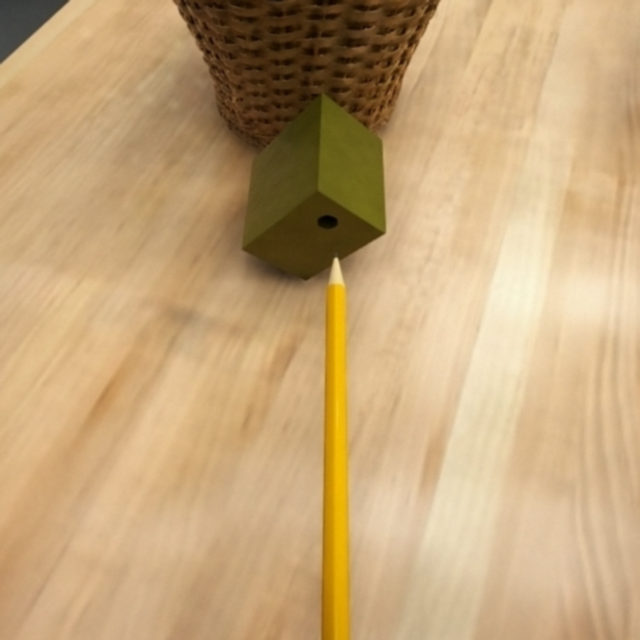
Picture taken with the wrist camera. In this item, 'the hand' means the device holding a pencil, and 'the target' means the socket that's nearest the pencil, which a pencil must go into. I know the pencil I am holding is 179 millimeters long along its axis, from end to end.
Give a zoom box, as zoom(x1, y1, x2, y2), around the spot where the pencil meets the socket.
zoom(240, 140, 410, 310)
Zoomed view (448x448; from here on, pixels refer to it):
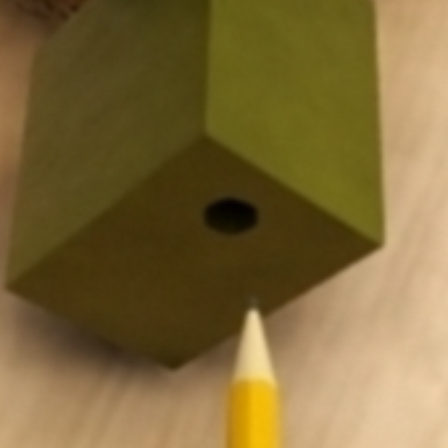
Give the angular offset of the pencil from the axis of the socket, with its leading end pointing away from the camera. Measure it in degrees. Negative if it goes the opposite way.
6
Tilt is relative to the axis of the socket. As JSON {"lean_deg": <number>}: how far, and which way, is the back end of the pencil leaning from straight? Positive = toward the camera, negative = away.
{"lean_deg": 6}
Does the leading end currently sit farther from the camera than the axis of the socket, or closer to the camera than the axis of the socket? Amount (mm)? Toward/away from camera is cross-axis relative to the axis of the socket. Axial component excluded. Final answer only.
6.5 mm closer
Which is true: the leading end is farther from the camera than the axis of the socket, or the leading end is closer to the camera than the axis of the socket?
Closer
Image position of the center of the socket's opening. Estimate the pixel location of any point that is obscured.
(230, 216)
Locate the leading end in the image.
(252, 298)
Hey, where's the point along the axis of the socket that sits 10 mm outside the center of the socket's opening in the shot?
(229, 266)
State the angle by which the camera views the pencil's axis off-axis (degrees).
49
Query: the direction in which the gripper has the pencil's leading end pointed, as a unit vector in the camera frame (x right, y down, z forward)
[0.02, -0.83, 0.55]
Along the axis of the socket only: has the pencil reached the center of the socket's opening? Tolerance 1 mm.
No
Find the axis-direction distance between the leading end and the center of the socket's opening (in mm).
20.6
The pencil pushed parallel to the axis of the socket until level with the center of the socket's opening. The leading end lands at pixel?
(254, 190)
